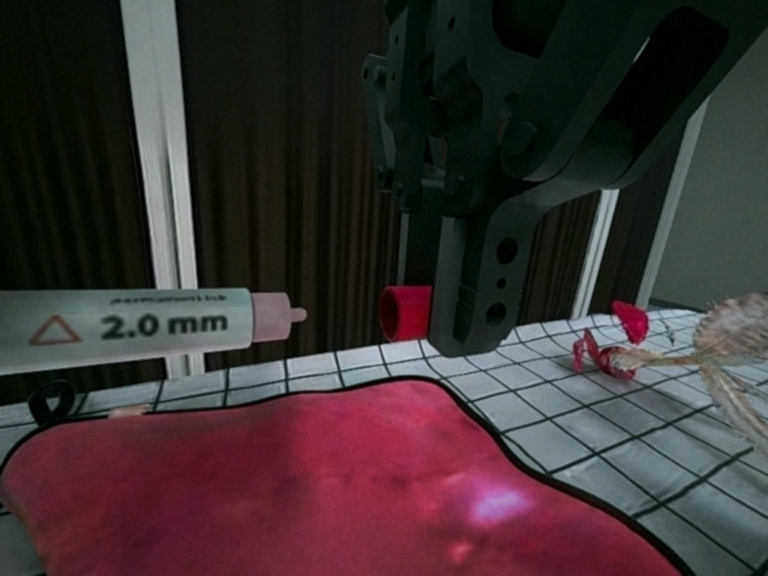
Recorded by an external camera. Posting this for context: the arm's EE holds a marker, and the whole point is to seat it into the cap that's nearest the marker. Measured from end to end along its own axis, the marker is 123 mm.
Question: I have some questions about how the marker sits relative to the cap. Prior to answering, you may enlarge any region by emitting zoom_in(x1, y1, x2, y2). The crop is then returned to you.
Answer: zoom_in(70, 100, 490, 520)
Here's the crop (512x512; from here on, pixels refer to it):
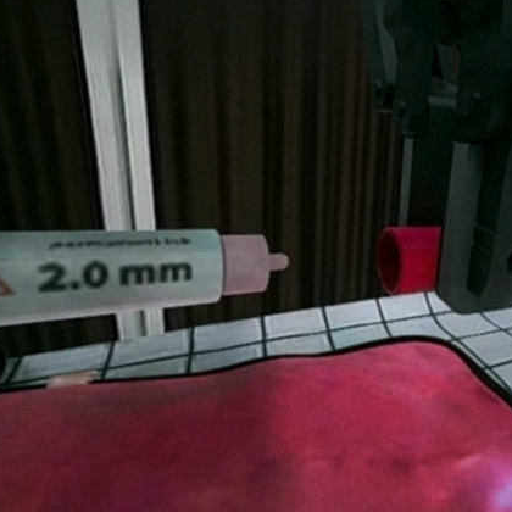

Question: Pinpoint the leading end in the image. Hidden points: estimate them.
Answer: (288, 261)

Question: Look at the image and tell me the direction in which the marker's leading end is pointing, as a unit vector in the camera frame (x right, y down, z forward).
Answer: [0.84, -0.01, 0.54]

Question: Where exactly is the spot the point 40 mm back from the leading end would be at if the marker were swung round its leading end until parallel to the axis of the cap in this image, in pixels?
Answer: (75, 275)

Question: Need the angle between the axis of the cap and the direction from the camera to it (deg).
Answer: 68 degrees

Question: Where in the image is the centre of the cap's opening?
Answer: (388, 261)

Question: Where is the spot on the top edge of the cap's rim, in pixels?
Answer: (386, 232)

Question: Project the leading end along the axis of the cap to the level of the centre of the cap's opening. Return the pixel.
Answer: (380, 254)

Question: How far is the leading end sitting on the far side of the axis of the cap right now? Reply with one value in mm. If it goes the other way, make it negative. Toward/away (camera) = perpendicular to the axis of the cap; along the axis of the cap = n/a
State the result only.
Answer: 5.4

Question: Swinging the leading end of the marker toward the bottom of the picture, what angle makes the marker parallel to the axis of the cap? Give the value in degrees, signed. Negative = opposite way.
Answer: 0

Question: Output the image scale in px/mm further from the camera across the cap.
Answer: 1.6

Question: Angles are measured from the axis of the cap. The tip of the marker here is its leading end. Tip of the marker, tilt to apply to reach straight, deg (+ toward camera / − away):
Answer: 12°

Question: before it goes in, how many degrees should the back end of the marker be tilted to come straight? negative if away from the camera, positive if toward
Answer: -12°
